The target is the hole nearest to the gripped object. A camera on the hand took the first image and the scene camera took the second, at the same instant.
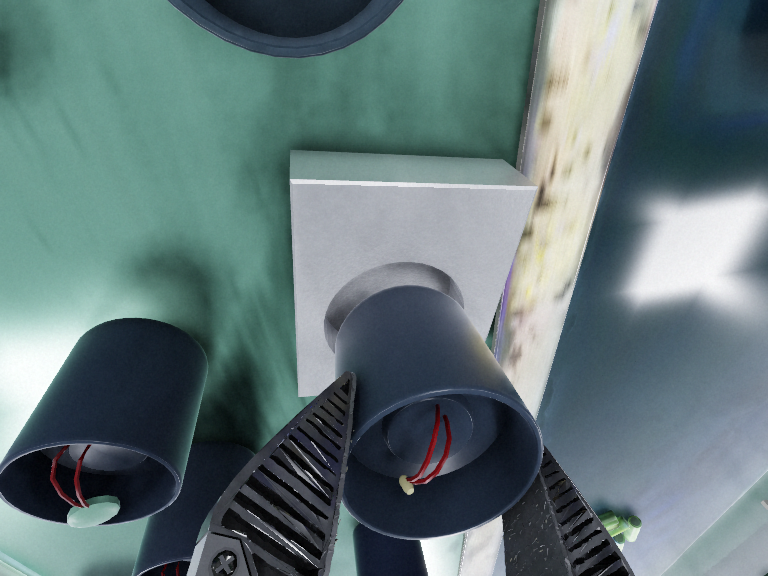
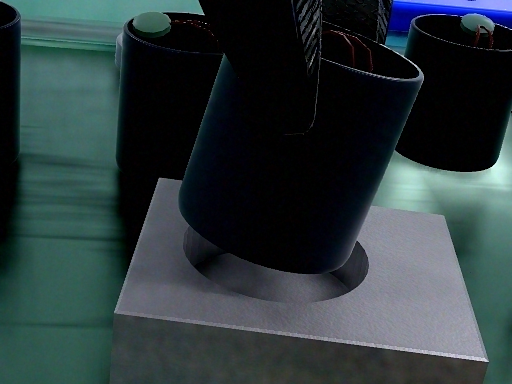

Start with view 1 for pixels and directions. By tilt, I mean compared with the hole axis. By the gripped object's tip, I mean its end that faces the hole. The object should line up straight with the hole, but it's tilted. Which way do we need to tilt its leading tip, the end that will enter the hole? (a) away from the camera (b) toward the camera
b
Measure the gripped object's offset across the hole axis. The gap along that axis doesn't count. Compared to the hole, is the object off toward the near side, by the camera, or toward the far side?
Toward the far side, 6 mm.
